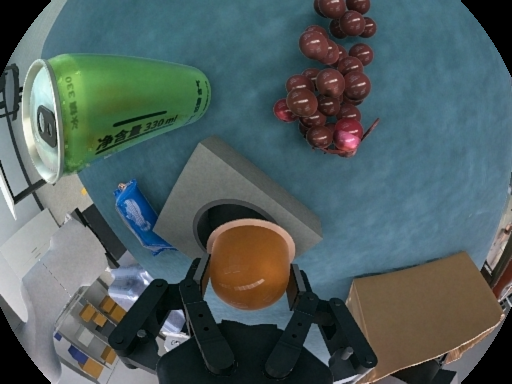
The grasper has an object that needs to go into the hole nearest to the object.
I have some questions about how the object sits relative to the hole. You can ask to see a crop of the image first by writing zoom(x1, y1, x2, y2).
zoom(120, 144, 360, 384)
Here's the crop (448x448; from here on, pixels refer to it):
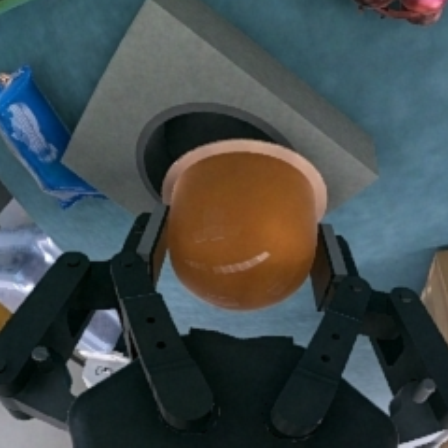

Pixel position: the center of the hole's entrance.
[216, 179]

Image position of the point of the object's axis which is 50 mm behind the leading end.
[239, 293]

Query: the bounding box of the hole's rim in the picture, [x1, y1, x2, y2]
[144, 111, 295, 230]

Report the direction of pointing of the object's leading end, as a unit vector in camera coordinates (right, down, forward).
[0.02, -0.49, 0.87]

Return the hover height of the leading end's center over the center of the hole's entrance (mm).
18.6 mm

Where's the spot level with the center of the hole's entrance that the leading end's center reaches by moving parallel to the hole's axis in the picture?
[250, 178]

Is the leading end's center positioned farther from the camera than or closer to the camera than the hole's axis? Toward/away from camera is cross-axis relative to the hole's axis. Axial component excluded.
closer

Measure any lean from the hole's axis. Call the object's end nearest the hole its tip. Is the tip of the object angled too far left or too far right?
Too far left

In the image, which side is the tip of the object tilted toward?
Left
